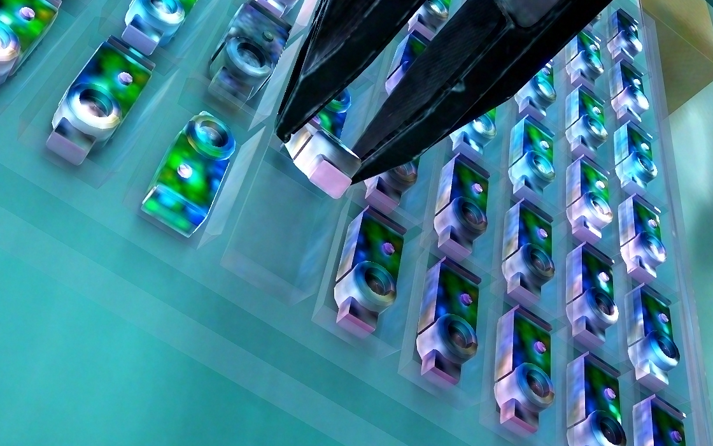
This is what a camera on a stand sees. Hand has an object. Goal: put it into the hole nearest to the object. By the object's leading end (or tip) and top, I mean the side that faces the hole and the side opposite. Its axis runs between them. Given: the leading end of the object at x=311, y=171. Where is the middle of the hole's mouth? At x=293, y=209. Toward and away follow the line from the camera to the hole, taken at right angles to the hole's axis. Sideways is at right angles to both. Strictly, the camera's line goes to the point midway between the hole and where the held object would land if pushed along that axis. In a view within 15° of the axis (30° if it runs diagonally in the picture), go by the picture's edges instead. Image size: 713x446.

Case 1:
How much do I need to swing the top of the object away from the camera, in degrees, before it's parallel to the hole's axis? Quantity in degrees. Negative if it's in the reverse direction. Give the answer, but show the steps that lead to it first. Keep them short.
If it were straight, the object would be seen about 53° from end-on
It's seen about 84° from end-on
Its top leans 84 - 53 = 31° farther from the camera, so its leading end points closer to the camera
Final answer: -31
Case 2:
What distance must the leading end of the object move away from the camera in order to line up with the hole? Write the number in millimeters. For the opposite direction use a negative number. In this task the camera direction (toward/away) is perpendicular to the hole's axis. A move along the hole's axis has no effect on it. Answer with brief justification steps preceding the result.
Leading end at x=311, y=171, hole at x=293, y=209
Gap along the axis ≈ 10.4 mm
Pushed straight in, it lands at x=286, y=198
Its miss has a component of 3.6 px farther from the camera
Scale that way ≈ 2.84 px/mm
Offset = 3.6 / 2.84 = 1.3 mm
Final answer: -1.3
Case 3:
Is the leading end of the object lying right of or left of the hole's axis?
Left
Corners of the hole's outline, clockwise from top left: x=274, y=130, x=347, y=179, x=314, y=298, x=228, y=245
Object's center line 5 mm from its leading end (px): x=325, y=153
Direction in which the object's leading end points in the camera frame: [-0.61, 0.78, 0.16]
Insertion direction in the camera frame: [-0.55, 0.54, 0.64]
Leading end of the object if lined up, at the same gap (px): x=318, y=183
